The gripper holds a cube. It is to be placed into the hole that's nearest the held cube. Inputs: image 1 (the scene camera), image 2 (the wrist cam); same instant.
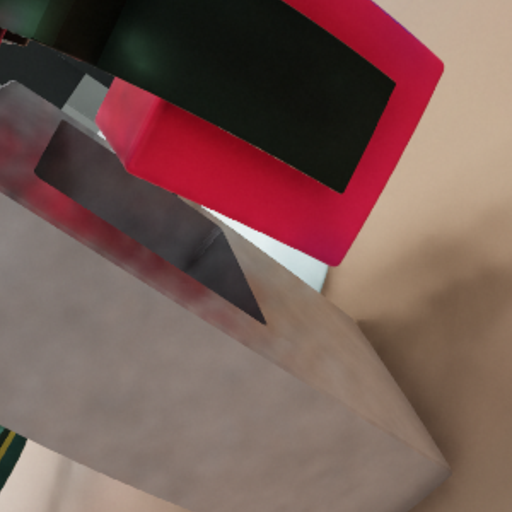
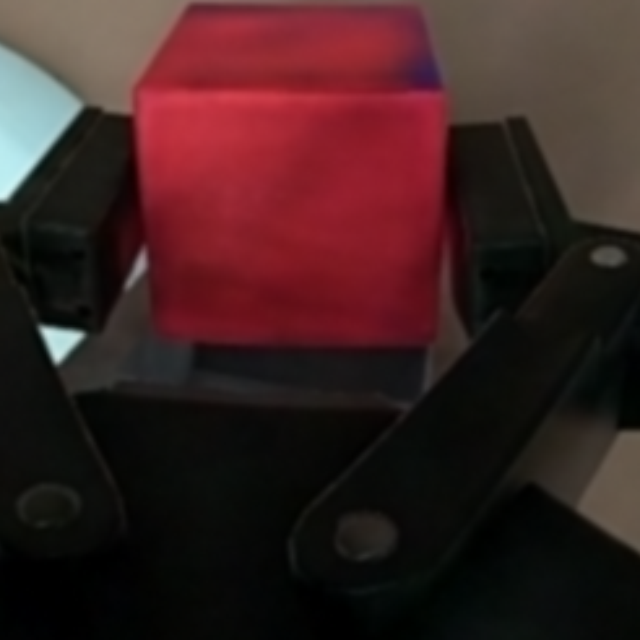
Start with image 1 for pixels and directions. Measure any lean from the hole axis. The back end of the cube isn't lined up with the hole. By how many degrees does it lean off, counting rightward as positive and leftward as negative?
-10.3°

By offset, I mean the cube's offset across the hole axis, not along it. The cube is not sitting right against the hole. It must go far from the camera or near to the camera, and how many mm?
Near to the camera, by 3 mm.

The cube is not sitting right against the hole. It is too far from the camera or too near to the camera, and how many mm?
Too far from the camera, by 3 mm.

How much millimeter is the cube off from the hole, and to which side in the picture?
7 mm to the right

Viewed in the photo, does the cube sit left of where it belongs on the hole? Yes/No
No

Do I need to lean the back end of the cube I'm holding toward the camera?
Yes.

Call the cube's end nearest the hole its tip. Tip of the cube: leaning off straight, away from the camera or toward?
Toward
